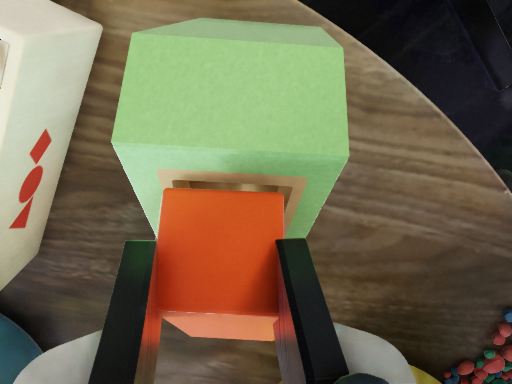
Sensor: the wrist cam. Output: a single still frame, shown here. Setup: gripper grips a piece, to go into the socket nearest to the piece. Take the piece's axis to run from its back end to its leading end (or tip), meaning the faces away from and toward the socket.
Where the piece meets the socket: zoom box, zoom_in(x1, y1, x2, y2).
zoom_in(90, 124, 350, 384)
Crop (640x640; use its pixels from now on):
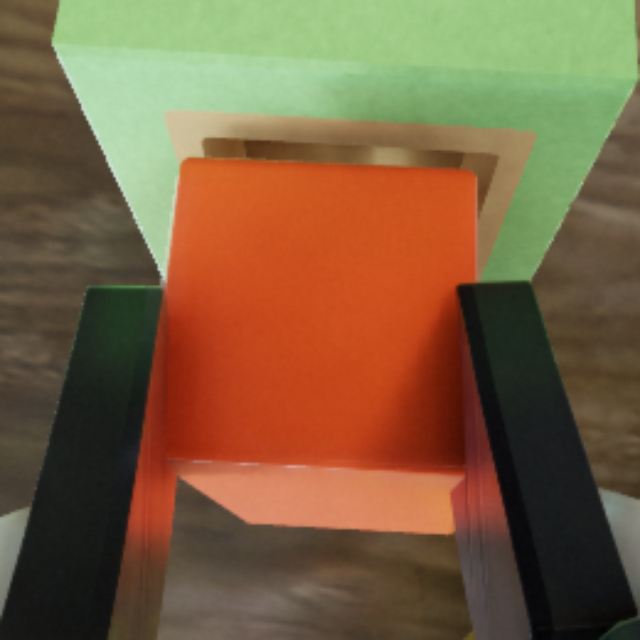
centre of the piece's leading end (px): (347, 258)
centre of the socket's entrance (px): (348, 245)
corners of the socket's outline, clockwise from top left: (199, 136), (500, 153), (445, 317), (245, 306)
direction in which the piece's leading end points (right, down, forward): [0.05, -0.92, 0.40]
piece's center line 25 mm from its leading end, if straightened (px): (334, 467)
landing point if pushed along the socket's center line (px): (348, 235)
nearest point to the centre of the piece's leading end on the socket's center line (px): (346, 267)

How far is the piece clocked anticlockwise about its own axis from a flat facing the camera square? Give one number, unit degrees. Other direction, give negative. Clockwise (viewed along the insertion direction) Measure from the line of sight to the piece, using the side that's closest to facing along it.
5

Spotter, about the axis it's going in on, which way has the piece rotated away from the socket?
Counterclockwise

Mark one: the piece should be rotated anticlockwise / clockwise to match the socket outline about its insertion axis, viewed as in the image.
clockwise

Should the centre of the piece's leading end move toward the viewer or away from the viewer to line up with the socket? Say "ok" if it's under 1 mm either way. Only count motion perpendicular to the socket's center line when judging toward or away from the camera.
away

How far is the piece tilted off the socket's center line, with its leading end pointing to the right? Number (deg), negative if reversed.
1

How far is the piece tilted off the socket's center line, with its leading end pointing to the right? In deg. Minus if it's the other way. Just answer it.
1

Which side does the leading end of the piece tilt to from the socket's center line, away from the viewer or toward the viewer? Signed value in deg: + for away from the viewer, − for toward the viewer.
0
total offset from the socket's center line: 4 mm
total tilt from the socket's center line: 1 deg
